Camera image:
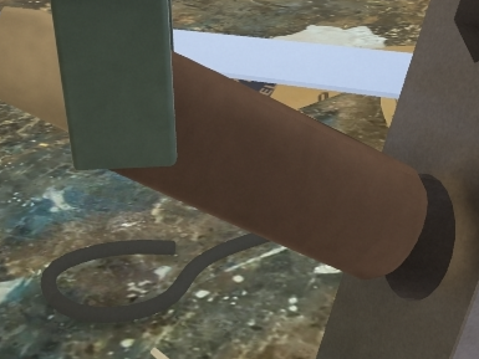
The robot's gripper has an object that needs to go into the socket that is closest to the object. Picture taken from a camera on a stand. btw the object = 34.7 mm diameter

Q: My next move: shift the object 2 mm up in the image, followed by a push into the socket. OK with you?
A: Not yet. That move goes the wrong way. Tilt the object's rear end 15.2 deg down in the image and 3.2 deg toward the camera, pivoting on its leading end. Shift the object 2 mm down in the image. Then guide it straight in.
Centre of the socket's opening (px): (414, 236)
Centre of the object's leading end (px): (394, 227)
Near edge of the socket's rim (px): (454, 242)
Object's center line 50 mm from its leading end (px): (240, 156)
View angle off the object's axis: 61.7 deg
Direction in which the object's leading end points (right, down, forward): [0.87, 0.39, 0.30]
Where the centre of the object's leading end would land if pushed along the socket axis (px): (415, 229)
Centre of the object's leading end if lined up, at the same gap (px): (393, 234)
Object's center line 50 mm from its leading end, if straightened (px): (230, 205)
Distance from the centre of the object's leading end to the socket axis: 2 mm
